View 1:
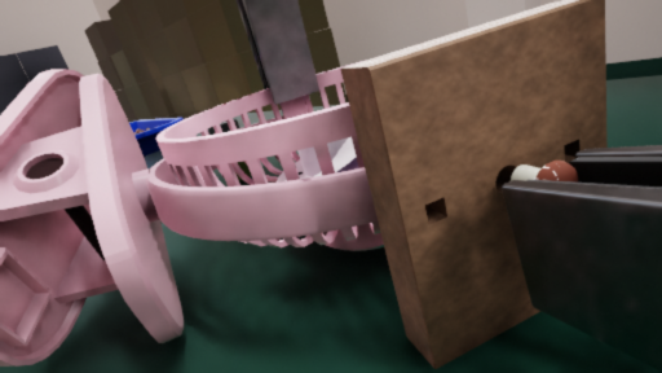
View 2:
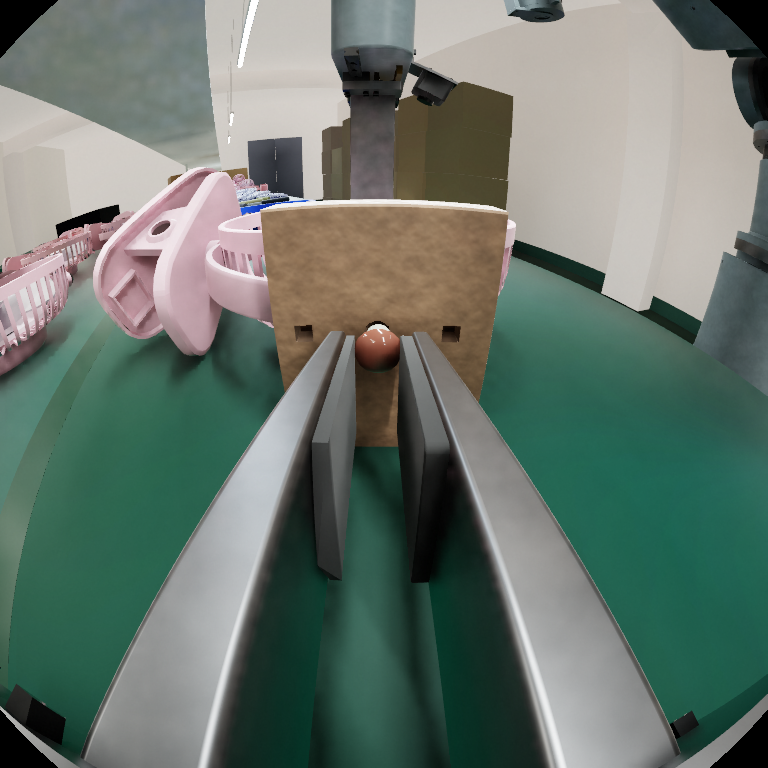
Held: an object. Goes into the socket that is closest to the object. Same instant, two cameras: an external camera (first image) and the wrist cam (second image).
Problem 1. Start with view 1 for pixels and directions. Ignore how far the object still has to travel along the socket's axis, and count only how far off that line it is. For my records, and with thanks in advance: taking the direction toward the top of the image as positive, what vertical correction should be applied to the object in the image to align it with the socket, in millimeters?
-1.4 mm
